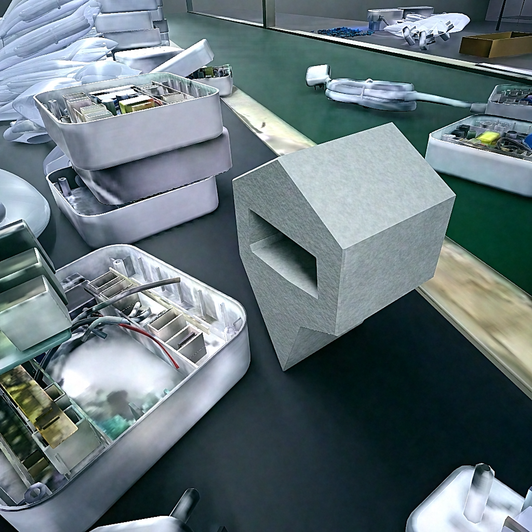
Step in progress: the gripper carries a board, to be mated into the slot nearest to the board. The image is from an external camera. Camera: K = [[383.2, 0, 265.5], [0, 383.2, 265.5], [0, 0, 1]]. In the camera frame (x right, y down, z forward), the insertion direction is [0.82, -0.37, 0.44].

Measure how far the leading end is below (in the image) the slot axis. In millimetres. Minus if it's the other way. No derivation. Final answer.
-17.8

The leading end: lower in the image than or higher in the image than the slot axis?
higher

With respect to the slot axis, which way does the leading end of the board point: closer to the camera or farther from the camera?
closer

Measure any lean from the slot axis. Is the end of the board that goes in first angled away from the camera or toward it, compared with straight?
toward

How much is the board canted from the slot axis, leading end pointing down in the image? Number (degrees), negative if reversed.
-4.3

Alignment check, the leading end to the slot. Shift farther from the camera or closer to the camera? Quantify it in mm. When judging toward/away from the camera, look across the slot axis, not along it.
farther, 13.6 mm

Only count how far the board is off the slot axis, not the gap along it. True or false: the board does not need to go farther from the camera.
False
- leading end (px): (51, 272)
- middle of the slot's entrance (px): (279, 252)
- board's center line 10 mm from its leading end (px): (4, 293)
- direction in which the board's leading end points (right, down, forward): [0.83, -0.45, 0.34]
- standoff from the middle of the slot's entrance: 63.9 mm
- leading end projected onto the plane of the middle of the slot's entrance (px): (279, 191)
